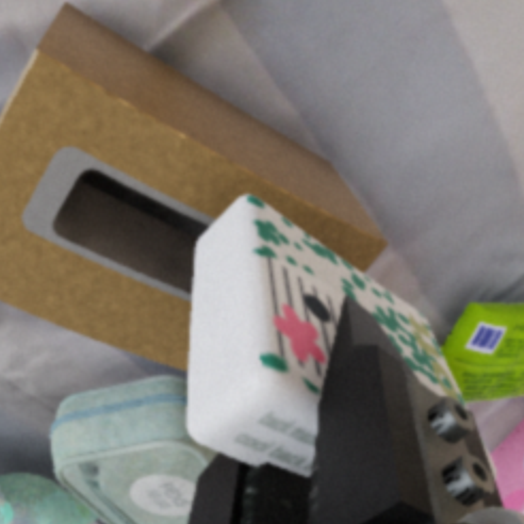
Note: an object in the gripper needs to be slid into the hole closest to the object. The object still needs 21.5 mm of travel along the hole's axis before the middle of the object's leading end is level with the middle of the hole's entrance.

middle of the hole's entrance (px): (175, 250)
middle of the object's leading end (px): (318, 283)
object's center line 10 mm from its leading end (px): (325, 312)
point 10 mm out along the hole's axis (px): (179, 276)
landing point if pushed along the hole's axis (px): (292, 230)
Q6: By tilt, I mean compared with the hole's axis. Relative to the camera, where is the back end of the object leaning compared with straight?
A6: Toward the camera
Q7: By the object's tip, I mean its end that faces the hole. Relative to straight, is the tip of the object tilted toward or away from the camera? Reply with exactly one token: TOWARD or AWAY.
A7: AWAY
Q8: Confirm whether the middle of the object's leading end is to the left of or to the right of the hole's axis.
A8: right
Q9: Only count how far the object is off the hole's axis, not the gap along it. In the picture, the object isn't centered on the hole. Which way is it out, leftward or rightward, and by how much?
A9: Rightward, 29.5 mm
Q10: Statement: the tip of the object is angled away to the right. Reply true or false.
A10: true
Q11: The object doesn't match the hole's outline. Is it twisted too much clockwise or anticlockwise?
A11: clockwise
